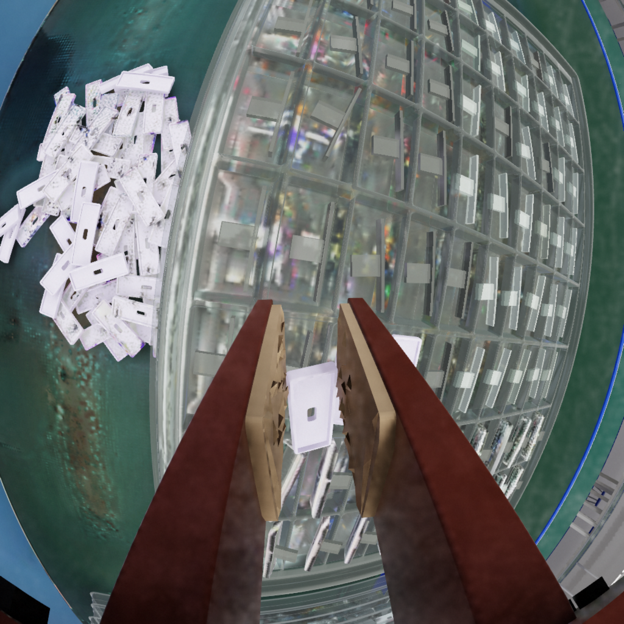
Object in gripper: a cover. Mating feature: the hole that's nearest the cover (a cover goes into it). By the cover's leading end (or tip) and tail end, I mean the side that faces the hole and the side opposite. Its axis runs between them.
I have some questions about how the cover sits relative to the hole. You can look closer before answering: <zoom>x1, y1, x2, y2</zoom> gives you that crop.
<zoom>200, 280, 440, 520</zoom>
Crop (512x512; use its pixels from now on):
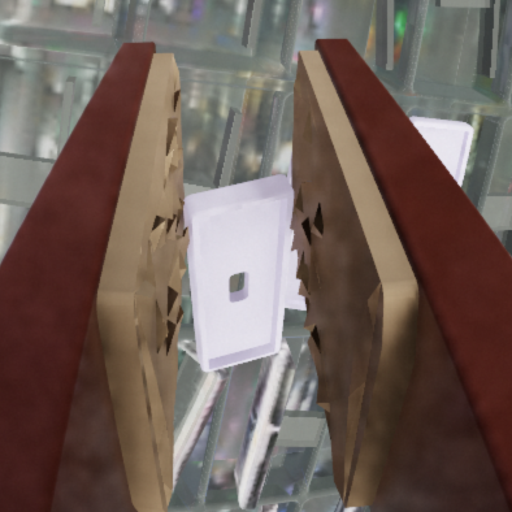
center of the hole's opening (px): (188, 214)
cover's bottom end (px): (235, 277)
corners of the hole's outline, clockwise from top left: (139, 74), (276, 90), (232, 329), (106, 328)
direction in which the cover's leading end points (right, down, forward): [-0.31, -0.56, 0.77]
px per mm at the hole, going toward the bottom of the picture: 6.0
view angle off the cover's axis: 56 degrees
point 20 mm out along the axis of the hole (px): (228, 272)
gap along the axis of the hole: 19 mm
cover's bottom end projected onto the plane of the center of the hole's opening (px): (197, 222)
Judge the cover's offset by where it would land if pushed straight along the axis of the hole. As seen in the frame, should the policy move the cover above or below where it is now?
Above
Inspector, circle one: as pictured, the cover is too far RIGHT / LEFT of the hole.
Right
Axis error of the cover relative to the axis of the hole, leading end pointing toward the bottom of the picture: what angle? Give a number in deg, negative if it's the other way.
-25
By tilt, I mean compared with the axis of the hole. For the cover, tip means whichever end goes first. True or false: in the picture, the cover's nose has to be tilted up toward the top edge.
False
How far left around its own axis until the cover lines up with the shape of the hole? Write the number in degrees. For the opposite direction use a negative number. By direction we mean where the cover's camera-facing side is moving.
-18
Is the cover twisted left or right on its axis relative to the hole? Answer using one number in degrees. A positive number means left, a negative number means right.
18
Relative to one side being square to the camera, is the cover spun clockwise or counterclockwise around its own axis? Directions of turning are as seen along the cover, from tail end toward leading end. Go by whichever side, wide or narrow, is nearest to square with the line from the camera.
clockwise
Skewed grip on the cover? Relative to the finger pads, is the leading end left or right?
left
